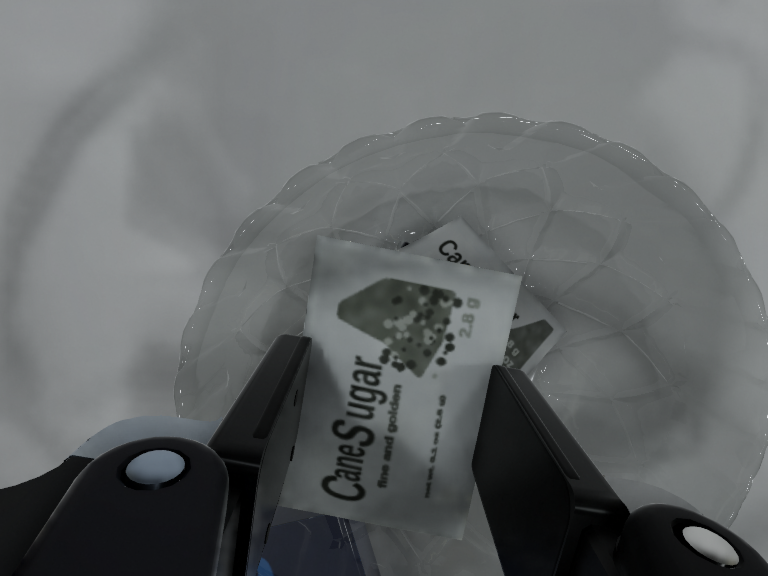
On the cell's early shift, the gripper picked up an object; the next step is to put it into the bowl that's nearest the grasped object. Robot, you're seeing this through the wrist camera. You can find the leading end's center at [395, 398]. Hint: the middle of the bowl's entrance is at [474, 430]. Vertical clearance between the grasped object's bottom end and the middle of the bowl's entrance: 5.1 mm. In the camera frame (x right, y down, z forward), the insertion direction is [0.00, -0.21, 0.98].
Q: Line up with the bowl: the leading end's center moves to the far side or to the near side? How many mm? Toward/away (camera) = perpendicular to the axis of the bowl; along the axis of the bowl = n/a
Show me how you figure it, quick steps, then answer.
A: Leading end at [395, 398], bowl at [474, 430]
Gap along the axis ≈ 5.1 mm
Pushed straight in, it lands at [394, 386]
Its miss has a component of 59.9 px to the near side
Scale that way ≈ 4.52 px/mm
Offset = 59.9 / 4.52 = 13.3 mm
=> far side, 13.3 mm
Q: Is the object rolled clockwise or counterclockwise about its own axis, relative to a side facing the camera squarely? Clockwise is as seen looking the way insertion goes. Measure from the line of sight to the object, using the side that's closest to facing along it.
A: clockwise
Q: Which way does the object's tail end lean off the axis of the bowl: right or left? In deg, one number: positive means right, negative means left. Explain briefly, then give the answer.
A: Leading end at [395, 398]
10 mm back along its center line: [396, 425]
If it were straight, that would be at [396, 425]
The difference has a component of 0.5 px left
At about 5.94 px/mm, that's 0.5 / 5.94 = 0.1 mm
Its tail end leans asin(0.1 / 10) = 1° that way, so its leading end points right
=> -1
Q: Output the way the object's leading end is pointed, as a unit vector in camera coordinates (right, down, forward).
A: [0.00, -0.21, 0.98]
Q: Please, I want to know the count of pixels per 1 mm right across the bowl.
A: 4.9
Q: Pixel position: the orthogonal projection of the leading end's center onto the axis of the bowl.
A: [479, 443]
